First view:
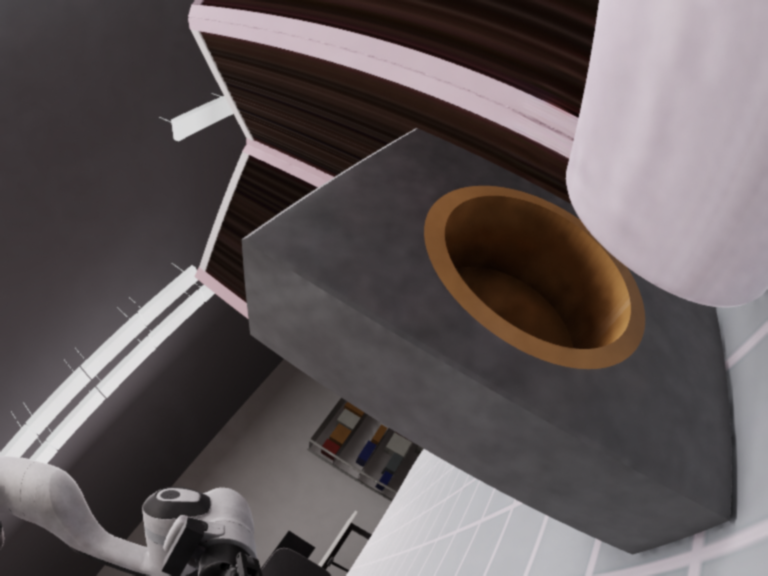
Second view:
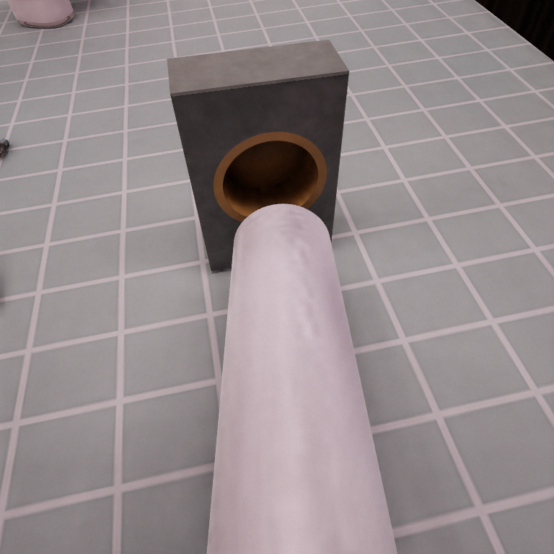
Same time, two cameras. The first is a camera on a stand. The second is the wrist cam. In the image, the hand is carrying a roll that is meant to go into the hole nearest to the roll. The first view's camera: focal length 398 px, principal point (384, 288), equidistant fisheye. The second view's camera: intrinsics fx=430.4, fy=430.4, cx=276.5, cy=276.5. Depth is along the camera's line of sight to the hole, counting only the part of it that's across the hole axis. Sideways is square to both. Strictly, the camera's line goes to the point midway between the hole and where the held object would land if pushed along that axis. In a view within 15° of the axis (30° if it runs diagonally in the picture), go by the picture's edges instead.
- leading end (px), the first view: (673, 216)
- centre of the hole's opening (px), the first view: (545, 260)
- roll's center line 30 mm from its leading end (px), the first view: (730, 70)
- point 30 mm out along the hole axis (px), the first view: (612, 143)
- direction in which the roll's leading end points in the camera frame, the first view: [0.06, 0.65, 0.76]
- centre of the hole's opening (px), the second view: (271, 183)
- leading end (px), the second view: (281, 244)
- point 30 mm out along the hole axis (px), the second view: (284, 226)
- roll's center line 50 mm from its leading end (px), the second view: (286, 318)
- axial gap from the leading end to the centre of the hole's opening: 24 mm
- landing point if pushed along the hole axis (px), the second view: (272, 210)
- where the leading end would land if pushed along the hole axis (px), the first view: (610, 299)

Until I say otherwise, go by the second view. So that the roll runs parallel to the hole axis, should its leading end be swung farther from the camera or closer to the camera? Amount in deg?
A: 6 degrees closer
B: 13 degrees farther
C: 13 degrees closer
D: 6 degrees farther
C

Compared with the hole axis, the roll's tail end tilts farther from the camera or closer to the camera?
closer

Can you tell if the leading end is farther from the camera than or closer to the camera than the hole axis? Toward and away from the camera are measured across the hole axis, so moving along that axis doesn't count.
farther

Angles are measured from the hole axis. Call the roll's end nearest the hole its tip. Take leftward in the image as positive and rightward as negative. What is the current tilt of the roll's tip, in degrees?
-7°

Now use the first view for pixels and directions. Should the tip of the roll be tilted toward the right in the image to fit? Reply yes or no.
no

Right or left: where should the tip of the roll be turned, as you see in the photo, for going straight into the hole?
left
